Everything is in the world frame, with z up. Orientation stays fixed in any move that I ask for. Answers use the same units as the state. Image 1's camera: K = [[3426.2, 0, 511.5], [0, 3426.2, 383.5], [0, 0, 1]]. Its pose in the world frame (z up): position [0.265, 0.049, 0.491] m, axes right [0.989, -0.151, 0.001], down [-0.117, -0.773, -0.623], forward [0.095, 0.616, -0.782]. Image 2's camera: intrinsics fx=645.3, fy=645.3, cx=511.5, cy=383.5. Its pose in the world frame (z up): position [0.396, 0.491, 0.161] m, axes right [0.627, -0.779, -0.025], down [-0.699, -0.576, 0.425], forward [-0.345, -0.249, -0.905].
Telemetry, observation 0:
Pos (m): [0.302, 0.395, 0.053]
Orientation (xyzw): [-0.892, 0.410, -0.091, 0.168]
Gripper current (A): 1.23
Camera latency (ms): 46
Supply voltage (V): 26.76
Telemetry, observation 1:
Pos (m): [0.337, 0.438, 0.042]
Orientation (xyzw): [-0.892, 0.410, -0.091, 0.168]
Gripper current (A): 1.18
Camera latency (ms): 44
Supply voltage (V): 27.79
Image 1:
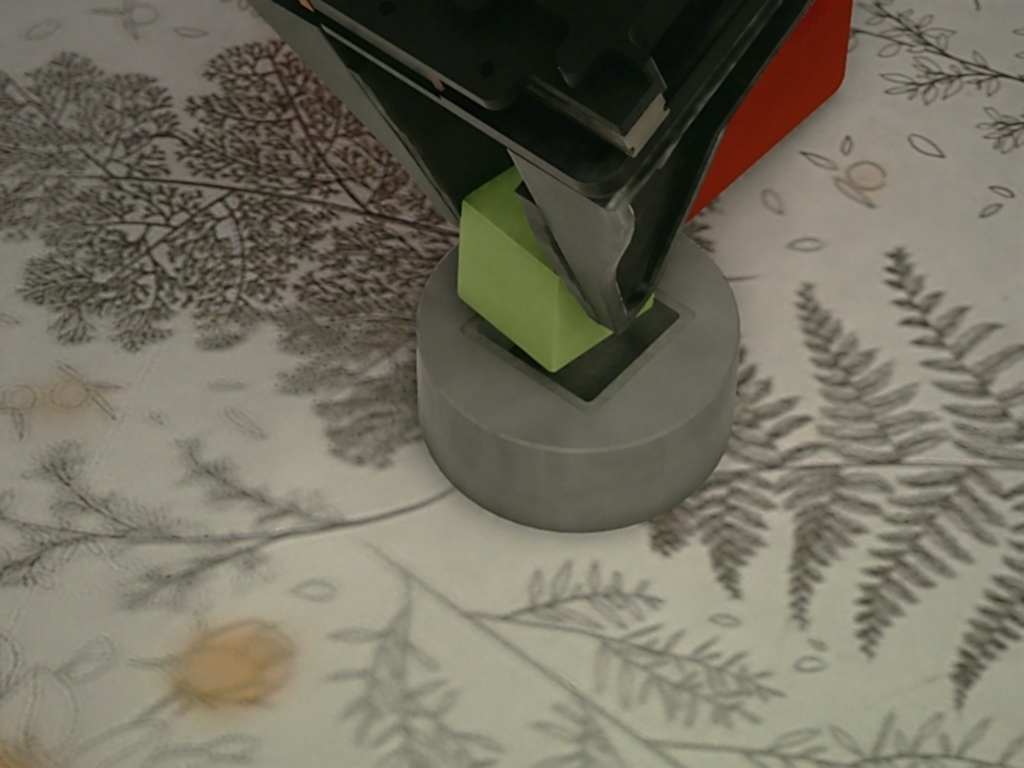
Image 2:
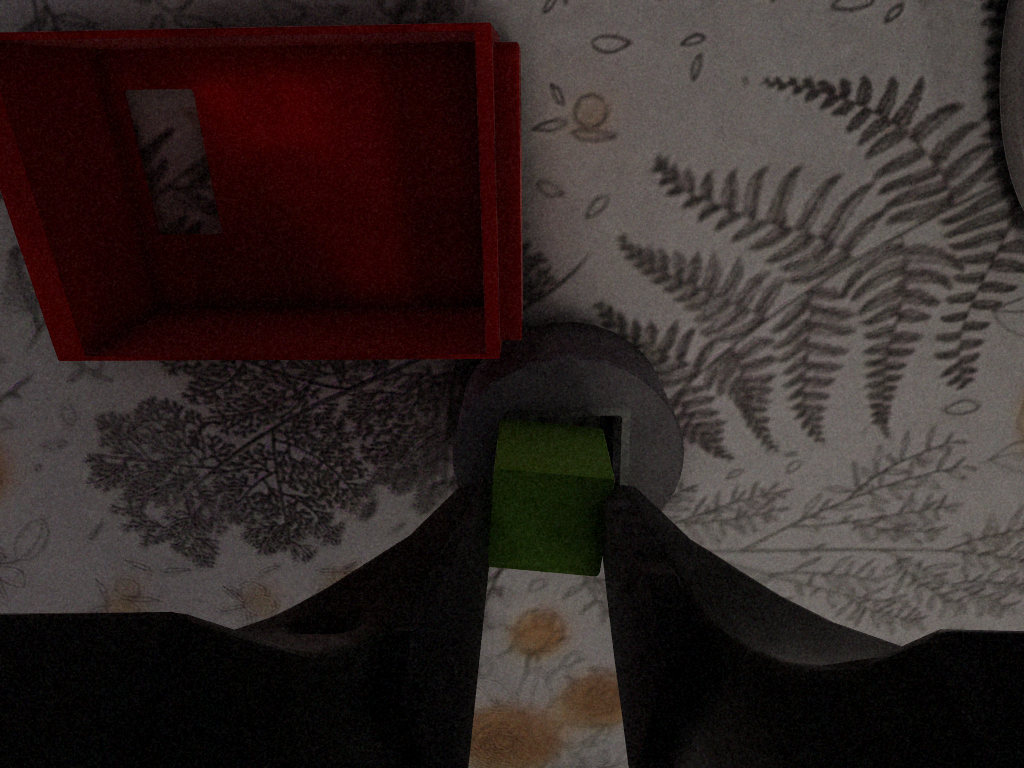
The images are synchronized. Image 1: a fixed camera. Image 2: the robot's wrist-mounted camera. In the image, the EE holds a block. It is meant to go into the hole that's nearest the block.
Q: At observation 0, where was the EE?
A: [0.302, 0.395, 0.053]
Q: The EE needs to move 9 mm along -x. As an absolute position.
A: [0.328, 0.438, 0.042]
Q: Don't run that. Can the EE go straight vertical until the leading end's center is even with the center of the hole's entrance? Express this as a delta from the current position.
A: [0.000, 0.000, -0.002]
